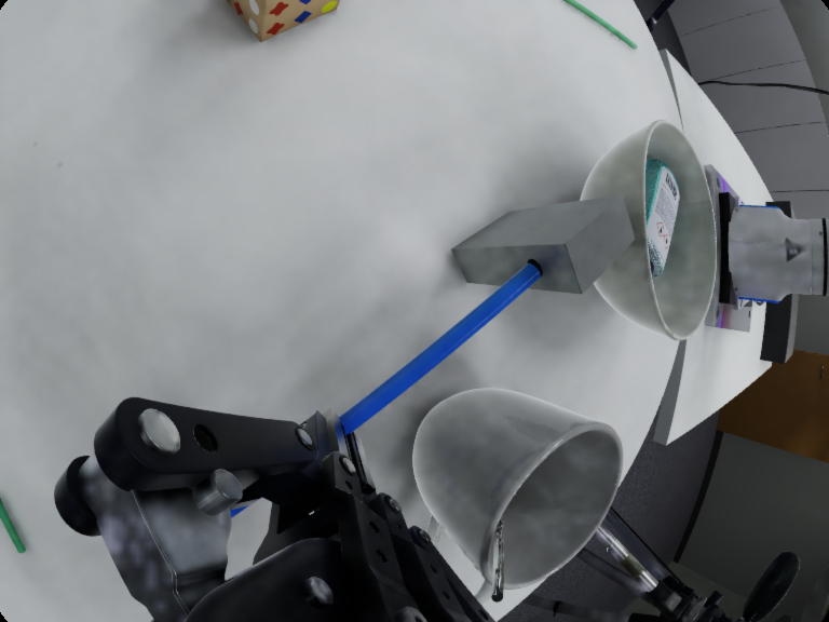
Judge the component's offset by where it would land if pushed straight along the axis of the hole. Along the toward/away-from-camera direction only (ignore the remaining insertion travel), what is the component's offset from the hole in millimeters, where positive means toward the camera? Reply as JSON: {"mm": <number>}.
{"mm": 2}
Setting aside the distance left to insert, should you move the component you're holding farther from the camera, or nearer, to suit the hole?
Farther
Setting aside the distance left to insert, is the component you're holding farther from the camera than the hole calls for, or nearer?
Nearer
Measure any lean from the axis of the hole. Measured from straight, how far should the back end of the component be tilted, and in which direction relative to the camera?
10°, toward the camera
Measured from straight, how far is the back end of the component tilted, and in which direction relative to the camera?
10°, away from the camera
